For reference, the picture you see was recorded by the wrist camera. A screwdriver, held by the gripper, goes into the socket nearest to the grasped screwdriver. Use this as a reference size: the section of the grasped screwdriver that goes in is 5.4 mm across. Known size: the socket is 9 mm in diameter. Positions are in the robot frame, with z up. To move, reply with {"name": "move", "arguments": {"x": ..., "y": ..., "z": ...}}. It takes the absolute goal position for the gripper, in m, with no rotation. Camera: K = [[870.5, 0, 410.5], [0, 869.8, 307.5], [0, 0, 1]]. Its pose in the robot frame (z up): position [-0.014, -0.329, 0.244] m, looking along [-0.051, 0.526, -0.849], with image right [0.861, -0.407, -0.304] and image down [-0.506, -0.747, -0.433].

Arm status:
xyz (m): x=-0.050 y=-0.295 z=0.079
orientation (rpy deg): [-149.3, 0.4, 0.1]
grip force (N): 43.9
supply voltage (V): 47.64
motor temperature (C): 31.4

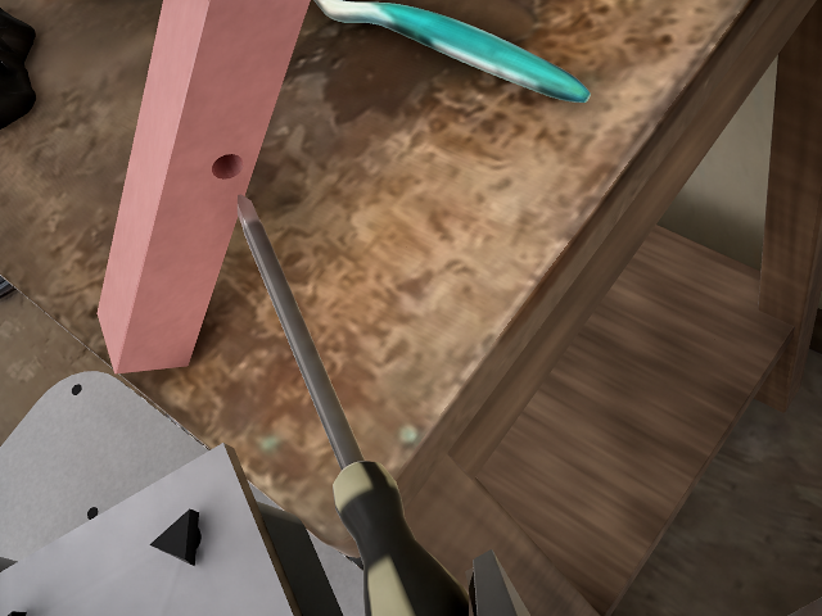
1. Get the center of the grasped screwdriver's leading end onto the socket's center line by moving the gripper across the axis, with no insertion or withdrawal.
{"name": "move", "arguments": {"x": -0.049, "y": -0.295, "z": 0.082}}
